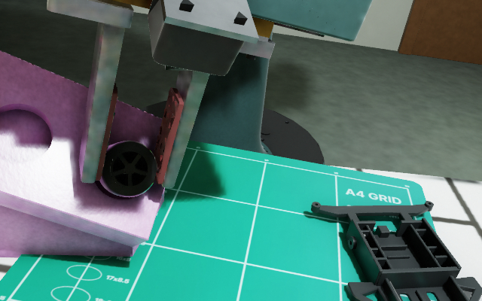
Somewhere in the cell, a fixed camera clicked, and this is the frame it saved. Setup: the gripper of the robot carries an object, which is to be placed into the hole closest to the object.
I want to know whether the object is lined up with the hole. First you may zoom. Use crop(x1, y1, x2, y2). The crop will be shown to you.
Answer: crop(50, 130, 180, 260)
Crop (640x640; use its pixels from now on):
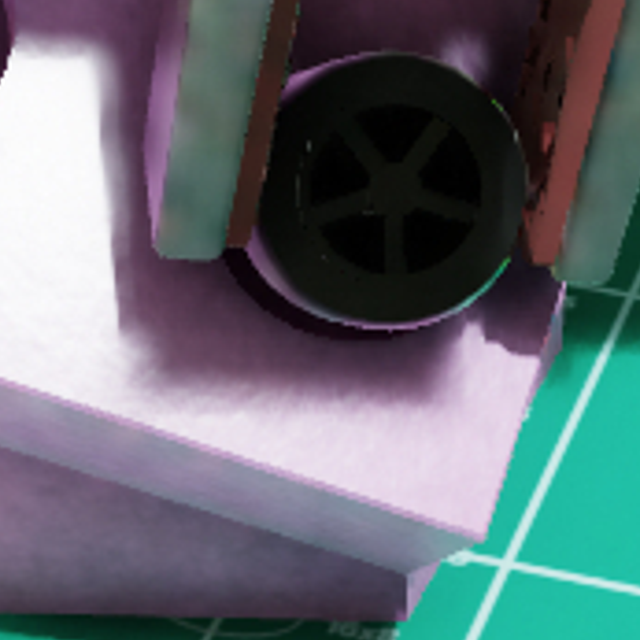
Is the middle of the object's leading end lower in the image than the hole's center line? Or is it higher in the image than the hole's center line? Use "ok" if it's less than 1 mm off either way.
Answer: ok
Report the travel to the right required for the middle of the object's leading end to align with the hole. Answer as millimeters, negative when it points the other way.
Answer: -0.2
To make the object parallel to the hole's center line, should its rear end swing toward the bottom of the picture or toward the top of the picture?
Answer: Up
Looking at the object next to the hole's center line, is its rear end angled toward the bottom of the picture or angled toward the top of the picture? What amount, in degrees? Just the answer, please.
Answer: Down, 14°
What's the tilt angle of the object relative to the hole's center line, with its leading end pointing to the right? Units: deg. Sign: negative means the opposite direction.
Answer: -1
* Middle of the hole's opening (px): x=357, y=200
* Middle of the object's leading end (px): x=368, y=190
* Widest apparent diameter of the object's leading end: 270 px
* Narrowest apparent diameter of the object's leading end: 265 px
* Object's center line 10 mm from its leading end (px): x=393, y=189
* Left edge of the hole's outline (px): x=209, y=183
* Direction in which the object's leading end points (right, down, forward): [-0.44, 0.04, 0.90]
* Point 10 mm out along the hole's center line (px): x=381, y=173
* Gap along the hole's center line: 3.7 mm
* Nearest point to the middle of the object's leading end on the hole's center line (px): x=365, y=191
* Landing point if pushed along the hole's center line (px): x=359, y=200
